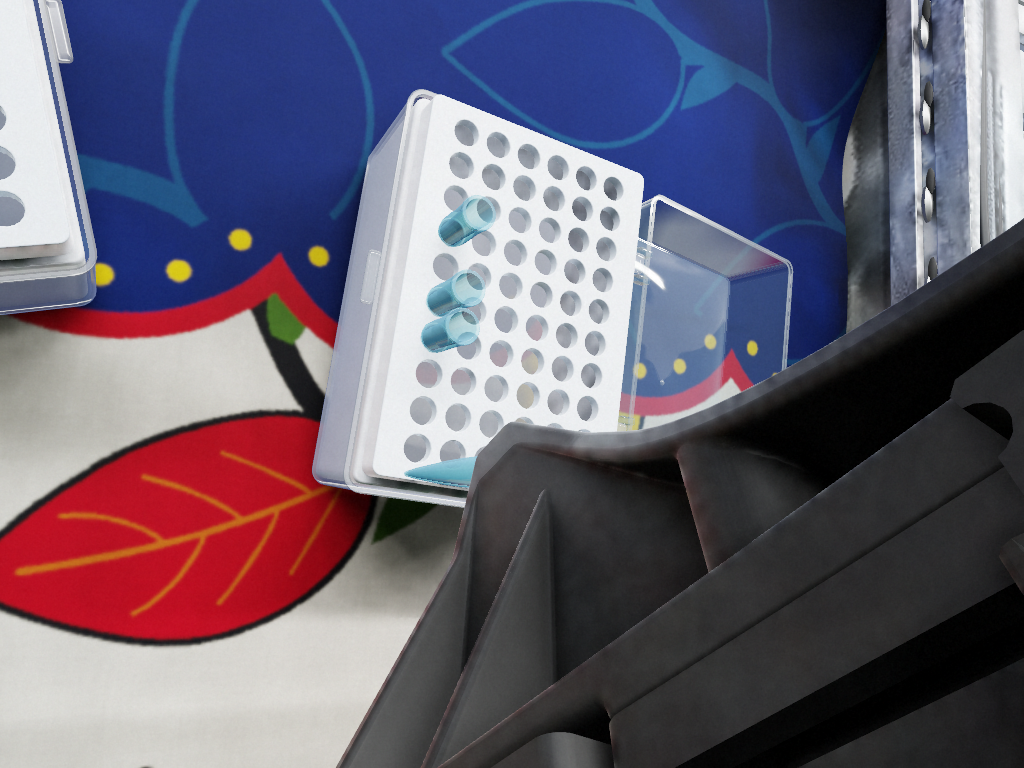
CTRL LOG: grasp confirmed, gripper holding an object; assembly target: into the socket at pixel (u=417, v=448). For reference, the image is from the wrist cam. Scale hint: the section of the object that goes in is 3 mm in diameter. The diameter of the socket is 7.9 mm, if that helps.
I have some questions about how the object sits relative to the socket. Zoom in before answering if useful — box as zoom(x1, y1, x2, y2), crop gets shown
zoom(310, 400, 460, 550)
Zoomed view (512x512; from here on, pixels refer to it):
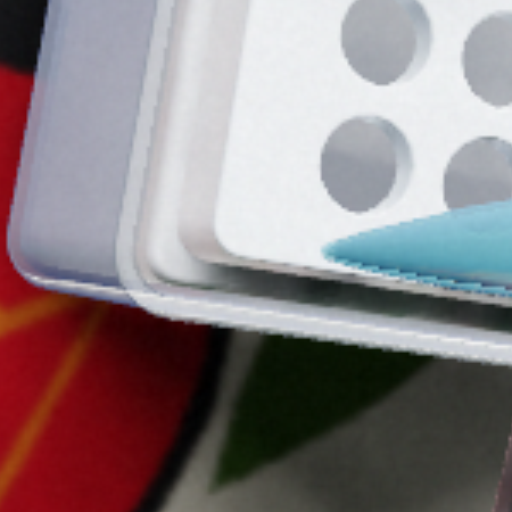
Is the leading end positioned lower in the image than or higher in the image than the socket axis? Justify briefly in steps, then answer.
Leading end at (330, 251), socket at (367, 165)
Gap along the axis ≈ 3.4 mm
Pushed straight in, it lands at (315, 251)
Its miss has a component of 84.7 px down in the image
Scale that way ≈ 12.64 px/mm
Offset = 84.7 / 12.64 = 6.7 mm
Final answer: lower
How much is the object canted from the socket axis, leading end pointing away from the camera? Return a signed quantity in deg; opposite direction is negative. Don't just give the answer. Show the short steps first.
If it were straight, the object would be seen about 19° from end-on
It's seen about 20° from end-on
Its tail end leans 20 - 19 = 1° farther from the camera, so its leading end points closer to the camera
Final answer: -1
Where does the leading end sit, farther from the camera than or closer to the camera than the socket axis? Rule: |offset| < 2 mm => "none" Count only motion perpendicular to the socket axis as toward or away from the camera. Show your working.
Leading end at (330, 251), socket at (367, 165)
Gap along the axis ≈ 3.4 mm
Pushed straight in, it lands at (315, 251)
Its miss has a component of 51.9 px closer to the camera
Scale that way ≈ 11.95 px/mm
Offset = 51.9 / 11.95 = 4.3 mm
Final answer: closer
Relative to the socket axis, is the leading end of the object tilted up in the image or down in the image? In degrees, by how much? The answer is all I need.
1 degree down
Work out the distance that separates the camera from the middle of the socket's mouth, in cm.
20.6 cm
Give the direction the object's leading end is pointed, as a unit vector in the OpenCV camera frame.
[-0.47, 0.11, 0.88]
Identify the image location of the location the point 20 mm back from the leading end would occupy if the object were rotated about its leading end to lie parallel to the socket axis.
(424, 254)
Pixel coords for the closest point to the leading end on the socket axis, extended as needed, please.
(382, 165)
